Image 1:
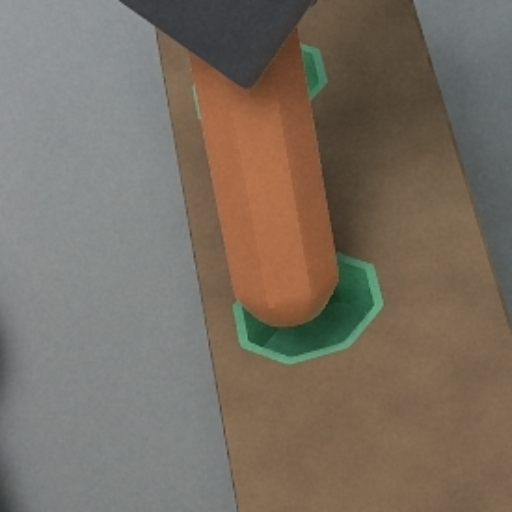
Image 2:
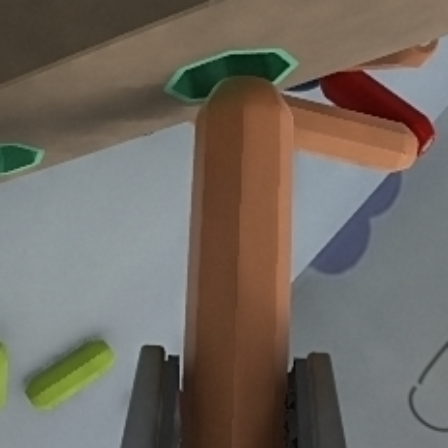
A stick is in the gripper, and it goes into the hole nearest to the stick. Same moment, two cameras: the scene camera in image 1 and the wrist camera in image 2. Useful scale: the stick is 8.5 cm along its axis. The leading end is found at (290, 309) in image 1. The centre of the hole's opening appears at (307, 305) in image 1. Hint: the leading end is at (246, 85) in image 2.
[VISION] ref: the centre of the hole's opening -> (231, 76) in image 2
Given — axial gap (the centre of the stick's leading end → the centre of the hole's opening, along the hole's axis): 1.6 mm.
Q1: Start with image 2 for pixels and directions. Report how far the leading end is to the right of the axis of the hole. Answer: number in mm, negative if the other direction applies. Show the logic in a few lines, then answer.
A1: Leading end at (246, 85), hole at (231, 76)
Gap along the axis ≈ 1.6 mm
Pushed straight in, it lands at (244, 77)
Its miss has a component of 12.4 px to the right
Scale that way ≈ 5.26 px/mm
Offset = 12.4 / 5.26 = 2.4 mm
Final answer: 2.4

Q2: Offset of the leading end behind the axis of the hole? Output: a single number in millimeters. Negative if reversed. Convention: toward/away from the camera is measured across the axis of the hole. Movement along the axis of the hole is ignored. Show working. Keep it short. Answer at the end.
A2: Image 2: leading end at (246, 85), hole at (231, 76)
Image 1: leading end at (290, 309), hole at (307, 305)
Let g be the gap along the axis, d the offset away from image 2's camera, and s the offset to the right in image 2
s ≈ 2.4 mm
In image 2 it looks 2.2 mm out along the axis: 0.94 g + 0.34 d = 2.2
In image 1 it looks -2.8 mm across the axis (right is positive): -0.91 d - 0.4 s = -2.8
Solving: g = 1.6 mm, d = 2.0 mm
Final answer: 2.0

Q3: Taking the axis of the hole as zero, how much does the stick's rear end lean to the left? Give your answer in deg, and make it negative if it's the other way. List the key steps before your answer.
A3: Leading end at (246, 85)
50 mm back along its center line: (236, 354)
If it were straight, that would be at (304, 347)
The difference has a component of 67.9 px to the left
At about 5.68 px/mm, that's 67.9 / 5.68 = 12.0 mm
Its rear end leans asin(12.0 / 50) = 14° that way, so its leading end points to the right
Final answer: 14

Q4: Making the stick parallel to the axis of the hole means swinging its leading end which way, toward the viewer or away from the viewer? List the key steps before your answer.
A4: If it were straight, the stick would be seen about 71° from end-on
It's seen about 69° from end-on
Its rear end leans 71 - 69 = 2° toward the viewer, so its leading end points away from the viewer
Final answer: Toward

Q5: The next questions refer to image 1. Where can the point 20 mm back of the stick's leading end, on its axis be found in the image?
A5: (272, 205)

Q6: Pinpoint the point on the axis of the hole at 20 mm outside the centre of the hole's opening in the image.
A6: (277, 219)

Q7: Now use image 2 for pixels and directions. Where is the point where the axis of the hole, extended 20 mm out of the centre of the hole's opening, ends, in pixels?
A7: (253, 178)

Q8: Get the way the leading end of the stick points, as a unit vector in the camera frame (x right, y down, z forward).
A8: [0.03, -0.94, 0.35]

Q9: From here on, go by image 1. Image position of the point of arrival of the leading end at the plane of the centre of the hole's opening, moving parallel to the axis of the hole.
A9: (293, 316)
